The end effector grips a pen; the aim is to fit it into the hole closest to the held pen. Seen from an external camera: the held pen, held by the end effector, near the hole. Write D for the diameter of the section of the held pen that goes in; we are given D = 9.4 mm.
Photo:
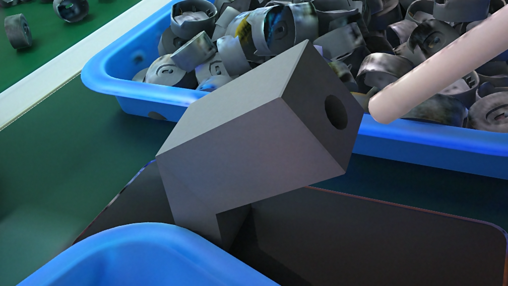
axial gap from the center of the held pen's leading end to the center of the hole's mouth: 11.2 mm
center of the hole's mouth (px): [336, 112]

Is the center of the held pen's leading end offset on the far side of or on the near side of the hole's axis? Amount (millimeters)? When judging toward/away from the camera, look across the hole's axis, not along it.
far side, 1.7 mm
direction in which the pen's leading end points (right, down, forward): [-0.57, 0.44, 0.69]
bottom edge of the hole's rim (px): [343, 129]
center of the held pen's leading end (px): [376, 112]

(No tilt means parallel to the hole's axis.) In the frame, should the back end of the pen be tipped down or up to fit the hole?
down

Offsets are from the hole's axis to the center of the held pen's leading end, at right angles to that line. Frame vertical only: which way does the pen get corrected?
Toward the top
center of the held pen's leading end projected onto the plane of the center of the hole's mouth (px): [344, 125]
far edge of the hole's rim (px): [345, 108]

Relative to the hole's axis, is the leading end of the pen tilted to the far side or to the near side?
far side

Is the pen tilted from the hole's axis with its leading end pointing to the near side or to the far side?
far side
